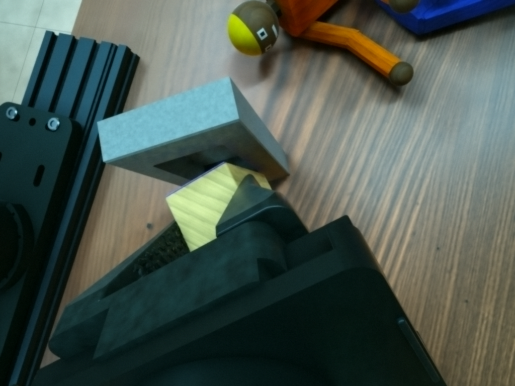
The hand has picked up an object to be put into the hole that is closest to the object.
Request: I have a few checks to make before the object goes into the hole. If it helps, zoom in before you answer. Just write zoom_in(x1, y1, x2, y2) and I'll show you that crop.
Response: zoom_in(90, 70, 310, 290)
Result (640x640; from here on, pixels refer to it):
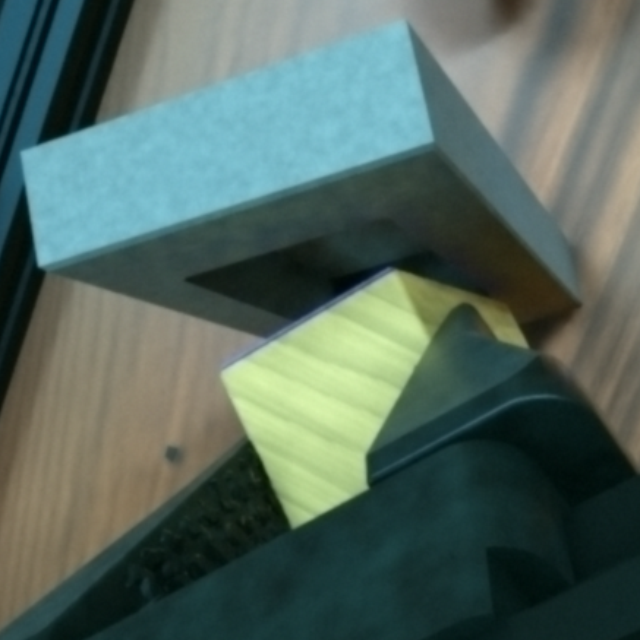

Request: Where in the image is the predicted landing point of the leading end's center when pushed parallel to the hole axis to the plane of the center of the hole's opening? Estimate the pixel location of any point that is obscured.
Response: (372, 287)

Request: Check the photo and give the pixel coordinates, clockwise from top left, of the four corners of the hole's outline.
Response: (179, 279), (386, 216), (494, 297), (344, 339)

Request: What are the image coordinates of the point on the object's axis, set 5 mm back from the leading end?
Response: (393, 354)

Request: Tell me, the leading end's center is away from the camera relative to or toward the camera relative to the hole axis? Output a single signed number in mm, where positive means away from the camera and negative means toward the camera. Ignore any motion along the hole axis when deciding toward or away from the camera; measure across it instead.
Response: 0

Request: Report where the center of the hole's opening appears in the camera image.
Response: (361, 289)

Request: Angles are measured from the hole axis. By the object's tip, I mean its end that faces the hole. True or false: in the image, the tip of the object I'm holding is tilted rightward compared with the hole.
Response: False

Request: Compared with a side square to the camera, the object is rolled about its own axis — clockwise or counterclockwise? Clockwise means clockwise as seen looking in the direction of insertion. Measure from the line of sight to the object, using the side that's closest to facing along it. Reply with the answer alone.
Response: Counterclockwise

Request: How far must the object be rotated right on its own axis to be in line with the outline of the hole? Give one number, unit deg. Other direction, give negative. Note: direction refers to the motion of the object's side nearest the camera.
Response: 3

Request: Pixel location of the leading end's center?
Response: (381, 328)

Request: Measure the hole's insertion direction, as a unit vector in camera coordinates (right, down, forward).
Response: [-0.22, -0.96, 0.18]

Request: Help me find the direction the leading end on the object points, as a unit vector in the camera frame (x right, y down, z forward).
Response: [-0.45, -0.88, 0.15]

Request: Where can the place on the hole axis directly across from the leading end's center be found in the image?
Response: (370, 330)
